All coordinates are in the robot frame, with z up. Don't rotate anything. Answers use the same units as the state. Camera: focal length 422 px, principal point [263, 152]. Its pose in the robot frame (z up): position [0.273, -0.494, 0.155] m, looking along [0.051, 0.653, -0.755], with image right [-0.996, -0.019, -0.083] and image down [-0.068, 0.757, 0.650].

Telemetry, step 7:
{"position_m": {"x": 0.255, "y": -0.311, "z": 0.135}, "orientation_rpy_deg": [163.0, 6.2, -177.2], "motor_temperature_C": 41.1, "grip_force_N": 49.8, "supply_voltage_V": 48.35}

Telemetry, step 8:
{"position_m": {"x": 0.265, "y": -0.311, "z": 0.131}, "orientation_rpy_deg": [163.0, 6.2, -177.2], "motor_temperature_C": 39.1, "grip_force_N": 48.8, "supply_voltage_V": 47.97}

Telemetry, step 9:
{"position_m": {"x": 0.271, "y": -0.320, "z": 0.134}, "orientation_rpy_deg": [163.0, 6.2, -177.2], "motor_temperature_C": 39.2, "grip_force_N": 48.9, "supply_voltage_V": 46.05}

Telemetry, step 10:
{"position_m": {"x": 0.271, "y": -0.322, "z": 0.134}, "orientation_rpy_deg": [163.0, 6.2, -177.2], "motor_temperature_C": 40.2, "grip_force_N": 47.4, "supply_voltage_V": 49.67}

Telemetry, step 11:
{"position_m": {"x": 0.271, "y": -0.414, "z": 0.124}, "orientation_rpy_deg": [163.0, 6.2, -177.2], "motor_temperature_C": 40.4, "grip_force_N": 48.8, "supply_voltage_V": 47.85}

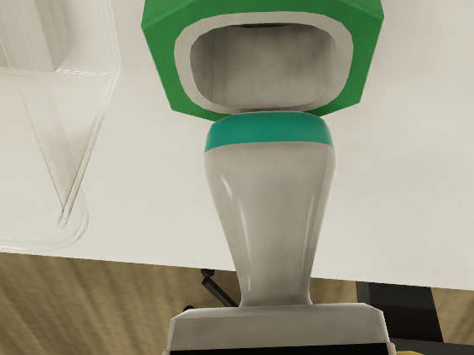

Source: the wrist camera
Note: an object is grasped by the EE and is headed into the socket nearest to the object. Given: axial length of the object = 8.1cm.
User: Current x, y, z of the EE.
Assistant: {"x": 0.271, "y": -0.414, "z": 0.124}

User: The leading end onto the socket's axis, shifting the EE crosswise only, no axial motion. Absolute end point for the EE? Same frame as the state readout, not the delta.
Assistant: {"x": 0.272, "y": -0.426, "z": 0.128}
